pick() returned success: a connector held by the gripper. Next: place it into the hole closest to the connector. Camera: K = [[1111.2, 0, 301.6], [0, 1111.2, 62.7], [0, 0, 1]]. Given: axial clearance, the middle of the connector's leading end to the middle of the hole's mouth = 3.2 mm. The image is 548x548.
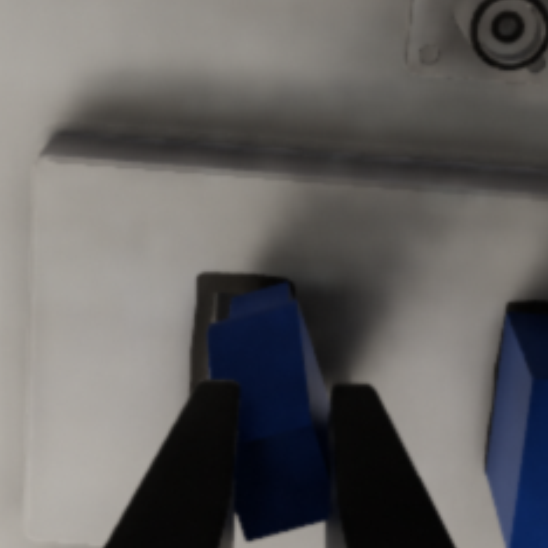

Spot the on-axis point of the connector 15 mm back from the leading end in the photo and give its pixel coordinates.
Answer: [280, 426]
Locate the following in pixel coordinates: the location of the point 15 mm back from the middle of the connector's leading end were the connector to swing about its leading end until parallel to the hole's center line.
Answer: [278, 432]
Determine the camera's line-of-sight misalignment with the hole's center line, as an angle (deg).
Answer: 28.2
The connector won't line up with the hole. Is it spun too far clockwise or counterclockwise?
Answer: It's spun 21.2° too far counterclockwise.
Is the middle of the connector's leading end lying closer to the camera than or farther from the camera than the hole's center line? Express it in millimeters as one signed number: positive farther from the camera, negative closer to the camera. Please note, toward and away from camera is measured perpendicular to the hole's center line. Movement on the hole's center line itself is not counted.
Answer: -3
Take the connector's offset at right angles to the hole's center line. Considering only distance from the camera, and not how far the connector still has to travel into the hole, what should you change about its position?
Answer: Move it farther from the camera
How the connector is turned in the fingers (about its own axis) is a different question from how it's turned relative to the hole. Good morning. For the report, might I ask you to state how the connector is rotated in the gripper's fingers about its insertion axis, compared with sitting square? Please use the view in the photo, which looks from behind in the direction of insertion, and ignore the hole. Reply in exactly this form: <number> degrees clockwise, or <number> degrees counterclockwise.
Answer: 19.2 degrees counterclockwise
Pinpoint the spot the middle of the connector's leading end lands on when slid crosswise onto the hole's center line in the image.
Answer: [237, 383]
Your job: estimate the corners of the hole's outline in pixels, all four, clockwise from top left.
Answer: [212, 291], [276, 296], [264, 446], [202, 441]
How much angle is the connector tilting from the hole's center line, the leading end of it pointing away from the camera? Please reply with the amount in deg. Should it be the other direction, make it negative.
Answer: 2.6
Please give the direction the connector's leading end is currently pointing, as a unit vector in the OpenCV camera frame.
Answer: [0.00, -0.17, 0.99]
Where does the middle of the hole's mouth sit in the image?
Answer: [239, 370]
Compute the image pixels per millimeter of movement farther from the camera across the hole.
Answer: 7.7
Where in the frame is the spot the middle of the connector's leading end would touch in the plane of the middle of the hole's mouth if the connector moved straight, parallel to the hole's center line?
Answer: [283, 348]
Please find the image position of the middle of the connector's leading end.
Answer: [282, 361]
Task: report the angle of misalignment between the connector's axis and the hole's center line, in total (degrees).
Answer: 2.7
